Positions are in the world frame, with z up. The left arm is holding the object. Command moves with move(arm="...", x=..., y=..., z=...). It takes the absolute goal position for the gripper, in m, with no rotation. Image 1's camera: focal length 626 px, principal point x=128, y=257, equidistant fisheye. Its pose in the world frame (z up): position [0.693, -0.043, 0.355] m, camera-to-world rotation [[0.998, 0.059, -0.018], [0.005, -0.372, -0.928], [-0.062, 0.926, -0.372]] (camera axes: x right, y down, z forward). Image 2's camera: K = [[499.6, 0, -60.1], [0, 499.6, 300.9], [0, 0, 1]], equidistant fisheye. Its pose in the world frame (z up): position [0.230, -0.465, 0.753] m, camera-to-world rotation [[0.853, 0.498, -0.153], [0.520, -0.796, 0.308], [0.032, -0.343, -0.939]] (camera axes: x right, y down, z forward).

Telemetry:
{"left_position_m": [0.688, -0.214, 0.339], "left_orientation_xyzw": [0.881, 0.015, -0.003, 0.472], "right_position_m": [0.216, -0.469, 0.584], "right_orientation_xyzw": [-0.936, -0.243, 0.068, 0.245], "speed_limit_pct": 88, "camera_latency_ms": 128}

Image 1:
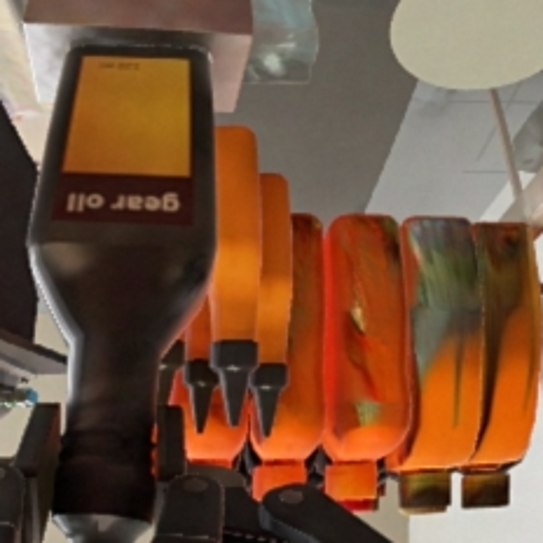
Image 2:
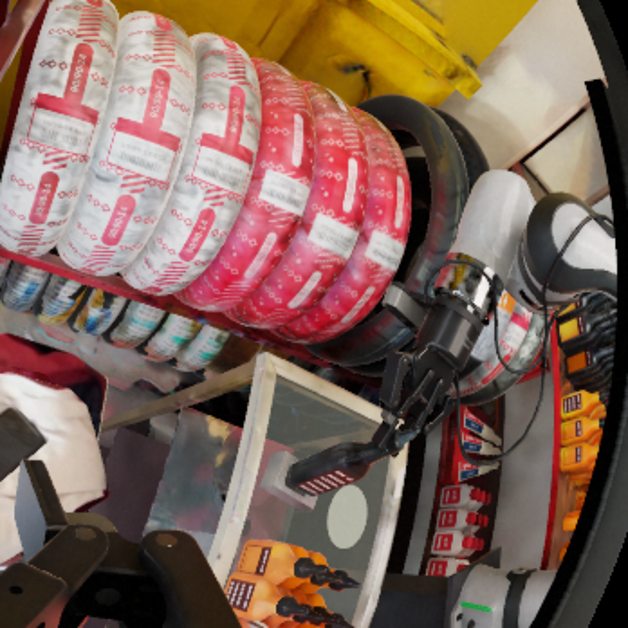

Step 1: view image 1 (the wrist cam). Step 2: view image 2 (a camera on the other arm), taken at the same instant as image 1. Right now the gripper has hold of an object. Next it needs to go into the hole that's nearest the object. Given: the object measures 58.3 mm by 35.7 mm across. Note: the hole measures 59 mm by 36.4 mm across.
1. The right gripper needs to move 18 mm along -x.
move(arm="right", x=0.198, y=-0.469, z=0.584)
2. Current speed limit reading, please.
88%
